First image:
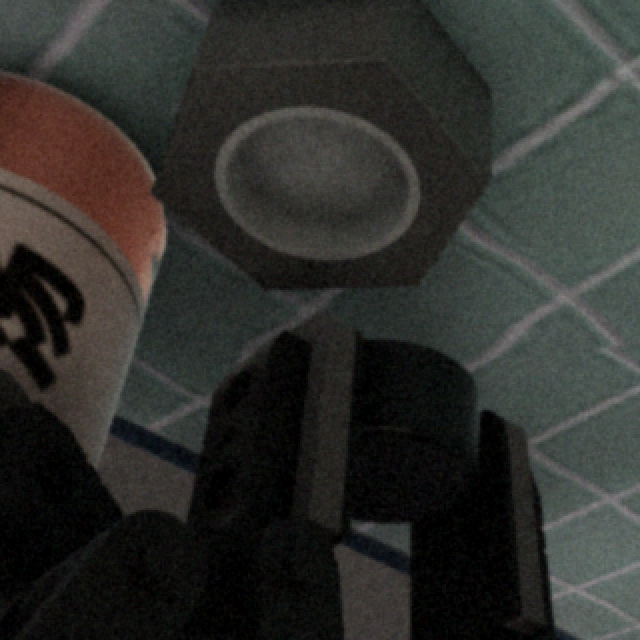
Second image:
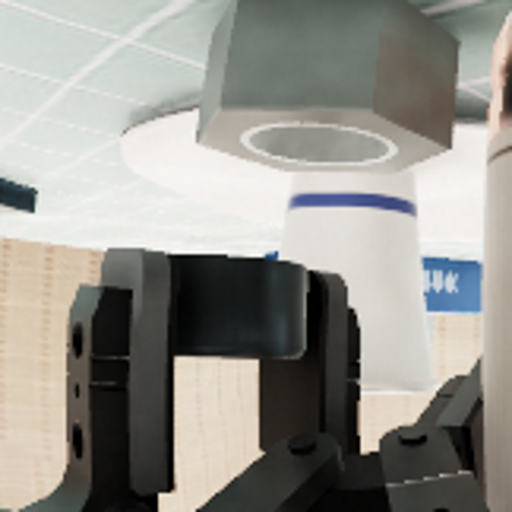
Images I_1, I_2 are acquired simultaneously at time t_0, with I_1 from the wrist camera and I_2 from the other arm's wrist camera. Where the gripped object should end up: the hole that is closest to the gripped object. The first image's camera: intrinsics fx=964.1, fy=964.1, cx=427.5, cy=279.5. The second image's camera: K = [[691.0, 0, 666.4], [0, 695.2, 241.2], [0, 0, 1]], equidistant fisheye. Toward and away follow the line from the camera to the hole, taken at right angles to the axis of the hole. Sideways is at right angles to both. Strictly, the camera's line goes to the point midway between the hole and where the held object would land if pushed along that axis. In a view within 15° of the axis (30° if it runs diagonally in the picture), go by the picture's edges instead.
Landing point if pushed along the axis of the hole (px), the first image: (398, 275)
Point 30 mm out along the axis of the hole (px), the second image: (310, 287)
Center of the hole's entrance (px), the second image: (318, 146)
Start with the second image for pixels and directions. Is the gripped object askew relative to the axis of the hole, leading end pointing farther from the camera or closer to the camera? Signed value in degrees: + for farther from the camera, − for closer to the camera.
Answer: 0
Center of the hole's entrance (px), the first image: (317, 189)
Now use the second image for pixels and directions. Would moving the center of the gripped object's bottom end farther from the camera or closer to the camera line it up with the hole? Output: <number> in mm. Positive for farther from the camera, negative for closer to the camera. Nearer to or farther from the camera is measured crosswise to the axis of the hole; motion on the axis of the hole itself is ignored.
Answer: 18.4
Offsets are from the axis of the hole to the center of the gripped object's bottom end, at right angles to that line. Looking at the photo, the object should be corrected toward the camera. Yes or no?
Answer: No
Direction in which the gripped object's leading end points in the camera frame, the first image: [0.05, -0.74, 0.67]
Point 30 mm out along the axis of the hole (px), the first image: (293, 324)
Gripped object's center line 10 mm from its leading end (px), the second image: (226, 319)
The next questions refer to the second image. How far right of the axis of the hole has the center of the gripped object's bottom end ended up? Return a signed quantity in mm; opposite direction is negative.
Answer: -17.0
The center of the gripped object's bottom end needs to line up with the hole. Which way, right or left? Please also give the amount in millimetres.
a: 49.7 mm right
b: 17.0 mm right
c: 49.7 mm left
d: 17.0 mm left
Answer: b
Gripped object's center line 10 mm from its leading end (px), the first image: (383, 446)
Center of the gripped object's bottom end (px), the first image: (388, 395)
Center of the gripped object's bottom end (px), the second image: (227, 262)
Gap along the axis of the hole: 27.3 mm
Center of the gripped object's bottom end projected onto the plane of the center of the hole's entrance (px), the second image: (240, 114)
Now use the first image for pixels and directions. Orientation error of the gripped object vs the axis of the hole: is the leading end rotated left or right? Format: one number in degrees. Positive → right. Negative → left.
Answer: 0
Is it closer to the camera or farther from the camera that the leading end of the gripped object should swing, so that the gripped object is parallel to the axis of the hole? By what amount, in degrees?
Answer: 0°
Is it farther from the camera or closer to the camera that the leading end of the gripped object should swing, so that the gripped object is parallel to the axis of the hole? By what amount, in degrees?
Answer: 0°
